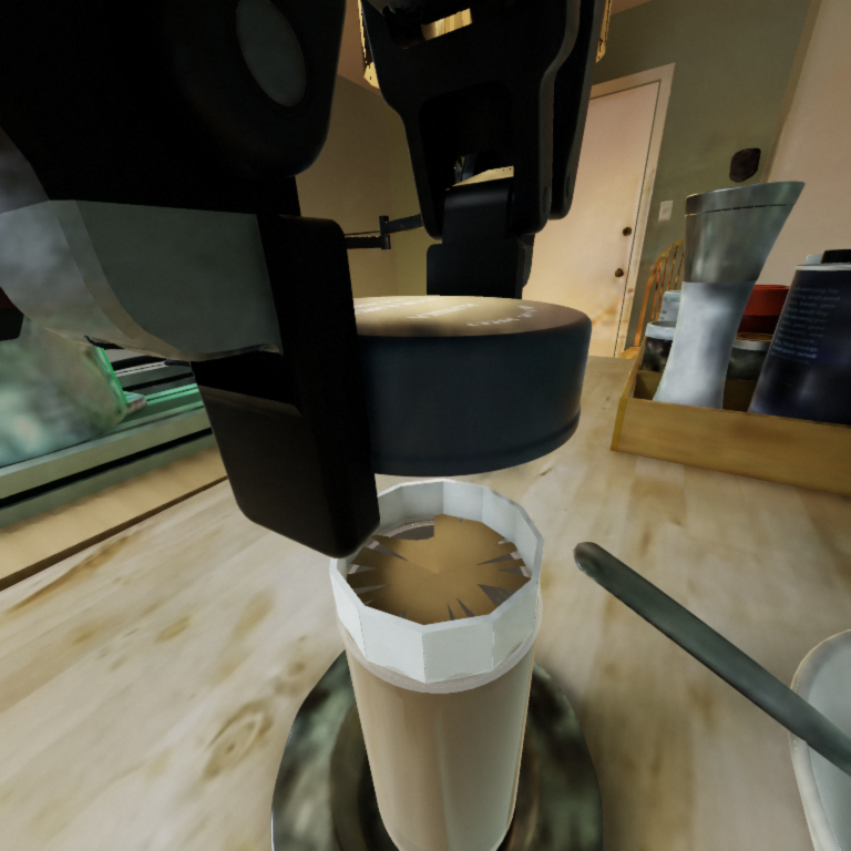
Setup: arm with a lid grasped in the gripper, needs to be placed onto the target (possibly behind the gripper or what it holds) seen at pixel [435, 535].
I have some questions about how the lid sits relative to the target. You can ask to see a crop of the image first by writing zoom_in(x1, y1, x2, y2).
zoom_in(160, 170, 670, 680)
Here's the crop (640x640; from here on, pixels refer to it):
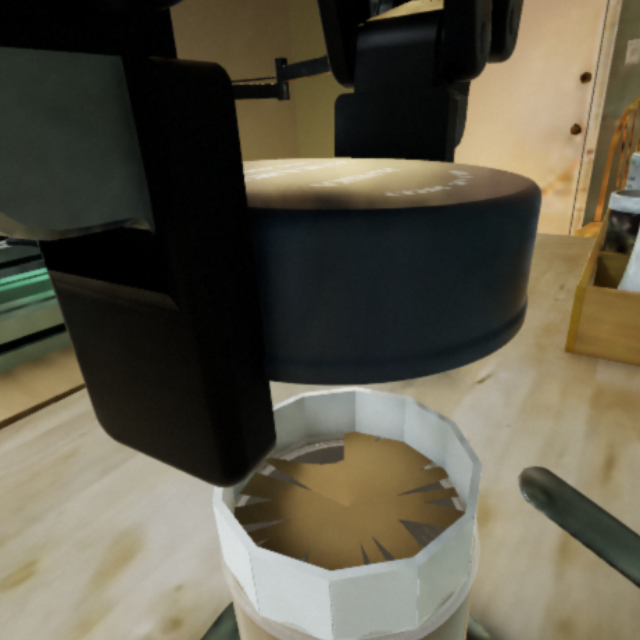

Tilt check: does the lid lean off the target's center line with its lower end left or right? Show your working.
Lower end at x=335, y=289
10 mm back along its center line: x=335, y=221
If it were straight, that would be at x=332, y=221
The difference has a component of 3.0 px right
At about 7.28 px/mm, that's 3.0 / 7.28 = 0.4 mm
Its tail end leans asin(0.4 / 10) = 2° that way, so its lower end points left
Answer: left

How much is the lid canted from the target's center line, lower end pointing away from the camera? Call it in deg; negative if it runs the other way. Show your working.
If it were straight, the lid would be seen about 70° from end-on
It's seen about 69° from end-on
Its tail end leans 70 - 69 = 1° closer to the camera, so its lower end points farther from the camera
Answer: 1
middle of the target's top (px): x=345, y=458
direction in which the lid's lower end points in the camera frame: [0.00, 0.91, 0.42]
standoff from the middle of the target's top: 31.1 mm
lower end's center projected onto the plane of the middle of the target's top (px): x=343, y=457
